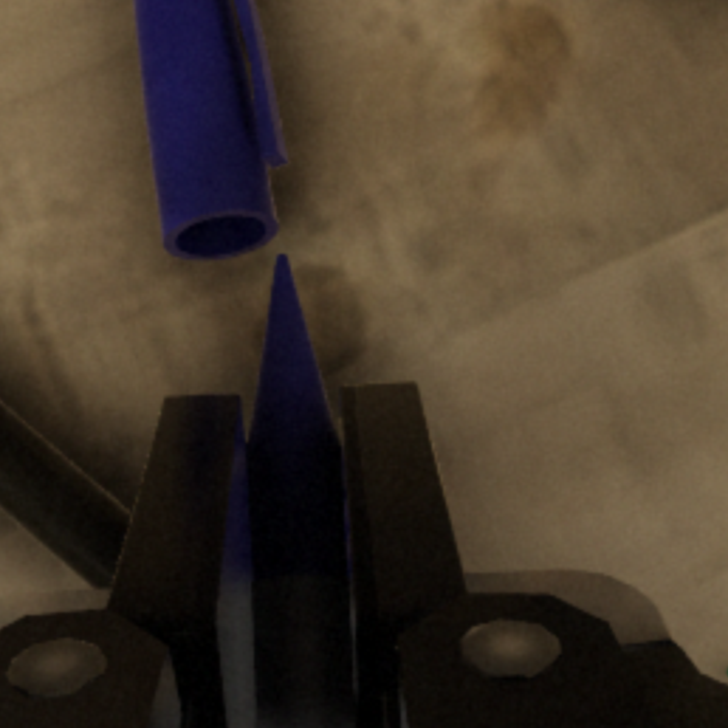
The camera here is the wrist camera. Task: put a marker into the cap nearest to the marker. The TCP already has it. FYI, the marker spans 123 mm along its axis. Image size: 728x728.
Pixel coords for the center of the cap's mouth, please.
(221, 236)
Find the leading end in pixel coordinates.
(281, 255)
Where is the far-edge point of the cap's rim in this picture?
(225, 254)
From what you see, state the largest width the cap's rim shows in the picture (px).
92 px
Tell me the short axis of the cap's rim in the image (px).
38 px
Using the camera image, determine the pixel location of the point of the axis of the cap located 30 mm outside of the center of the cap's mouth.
(271, 529)
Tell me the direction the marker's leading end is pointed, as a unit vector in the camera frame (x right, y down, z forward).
[-0.04, -0.93, 0.37]
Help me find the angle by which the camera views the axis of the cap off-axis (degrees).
66°
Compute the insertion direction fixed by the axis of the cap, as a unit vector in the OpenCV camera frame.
[-0.16, -0.94, 0.30]
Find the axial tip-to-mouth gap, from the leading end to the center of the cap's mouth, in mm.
4.5 mm
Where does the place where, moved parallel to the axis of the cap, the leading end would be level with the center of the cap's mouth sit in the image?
(273, 213)
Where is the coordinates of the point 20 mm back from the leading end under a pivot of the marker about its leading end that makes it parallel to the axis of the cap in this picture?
(319, 455)
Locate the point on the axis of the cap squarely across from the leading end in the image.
(227, 277)
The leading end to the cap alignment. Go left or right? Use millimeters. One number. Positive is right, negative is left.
-5.6
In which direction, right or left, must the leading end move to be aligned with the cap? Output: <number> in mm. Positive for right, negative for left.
-5.6
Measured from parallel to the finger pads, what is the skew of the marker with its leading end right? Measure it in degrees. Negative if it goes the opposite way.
-1
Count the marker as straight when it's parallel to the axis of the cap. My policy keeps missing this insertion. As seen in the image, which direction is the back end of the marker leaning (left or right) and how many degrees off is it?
Left, 7 degrees
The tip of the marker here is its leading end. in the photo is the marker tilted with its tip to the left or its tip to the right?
right
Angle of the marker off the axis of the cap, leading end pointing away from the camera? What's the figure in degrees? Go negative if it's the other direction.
5
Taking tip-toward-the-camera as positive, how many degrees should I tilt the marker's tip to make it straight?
5 degrees
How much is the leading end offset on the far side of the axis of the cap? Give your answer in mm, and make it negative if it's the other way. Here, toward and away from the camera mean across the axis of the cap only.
-3.1
